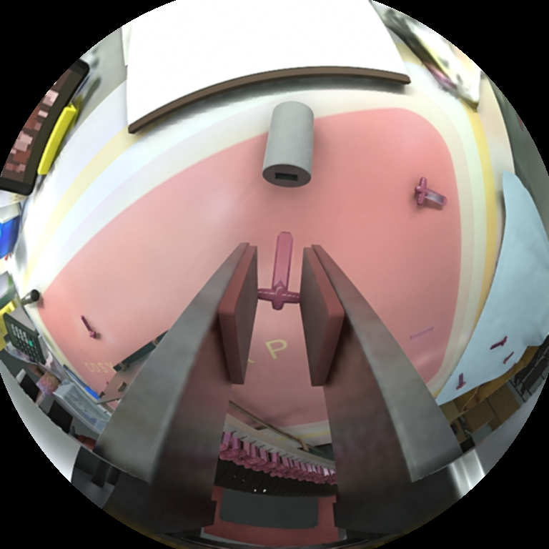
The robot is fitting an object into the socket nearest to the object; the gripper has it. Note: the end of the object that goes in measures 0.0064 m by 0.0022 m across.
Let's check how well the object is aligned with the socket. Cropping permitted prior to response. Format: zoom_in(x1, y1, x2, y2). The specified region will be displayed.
zoom_in(180, 90, 400, 310)
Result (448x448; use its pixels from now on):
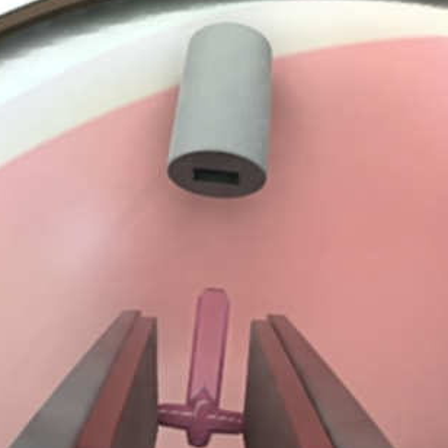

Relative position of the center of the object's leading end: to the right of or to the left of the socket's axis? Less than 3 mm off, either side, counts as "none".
none

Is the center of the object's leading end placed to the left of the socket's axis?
no

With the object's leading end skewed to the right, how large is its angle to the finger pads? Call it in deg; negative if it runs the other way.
+5

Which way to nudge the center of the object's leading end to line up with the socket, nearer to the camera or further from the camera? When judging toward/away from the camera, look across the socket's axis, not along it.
nearer

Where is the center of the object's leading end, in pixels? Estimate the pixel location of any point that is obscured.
(215, 289)

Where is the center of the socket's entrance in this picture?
(216, 176)

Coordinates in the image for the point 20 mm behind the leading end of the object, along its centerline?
(203, 390)

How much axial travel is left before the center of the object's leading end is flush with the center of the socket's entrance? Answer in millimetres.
22.9 mm

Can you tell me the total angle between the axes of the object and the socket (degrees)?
1
